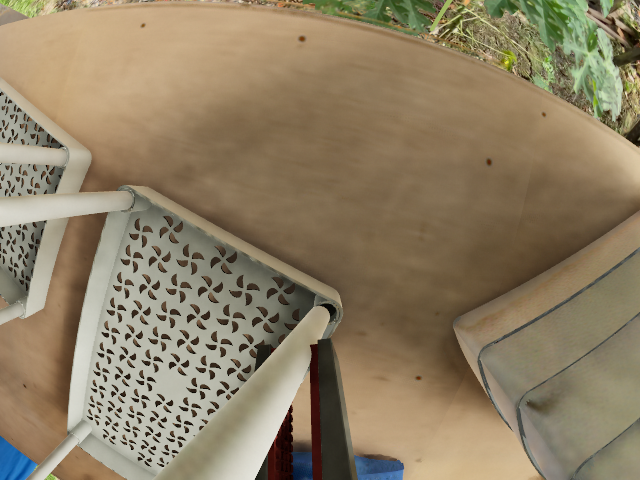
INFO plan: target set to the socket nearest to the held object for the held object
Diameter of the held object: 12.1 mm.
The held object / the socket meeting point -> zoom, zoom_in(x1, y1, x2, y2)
zoom_in(270, 280, 370, 380)
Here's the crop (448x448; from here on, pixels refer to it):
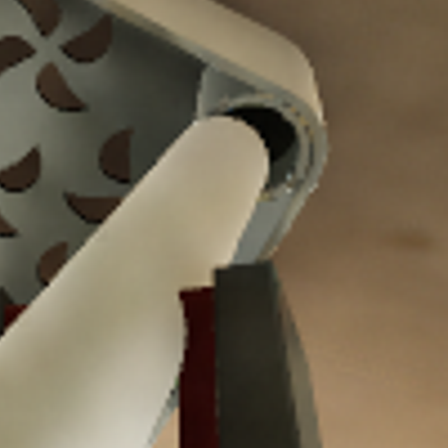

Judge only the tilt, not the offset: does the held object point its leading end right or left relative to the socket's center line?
right

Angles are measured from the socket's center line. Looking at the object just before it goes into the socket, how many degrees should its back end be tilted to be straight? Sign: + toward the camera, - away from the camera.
-11°

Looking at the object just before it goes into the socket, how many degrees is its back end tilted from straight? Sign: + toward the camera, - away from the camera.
+11°

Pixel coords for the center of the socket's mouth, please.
[252, 149]

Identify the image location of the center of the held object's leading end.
[221, 162]

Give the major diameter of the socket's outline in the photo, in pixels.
93

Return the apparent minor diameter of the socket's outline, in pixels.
85

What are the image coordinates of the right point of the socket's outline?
[298, 151]

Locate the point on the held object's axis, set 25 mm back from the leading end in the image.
[195, 202]

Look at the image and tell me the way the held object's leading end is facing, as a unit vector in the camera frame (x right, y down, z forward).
[0.11, 0.05, 0.99]

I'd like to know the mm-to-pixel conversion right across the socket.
7.5

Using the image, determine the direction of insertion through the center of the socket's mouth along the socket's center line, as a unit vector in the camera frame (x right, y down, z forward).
[0.03, -0.15, 0.99]

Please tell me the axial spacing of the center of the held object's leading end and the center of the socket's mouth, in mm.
9.6

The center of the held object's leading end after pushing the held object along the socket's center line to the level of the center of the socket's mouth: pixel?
[223, 136]
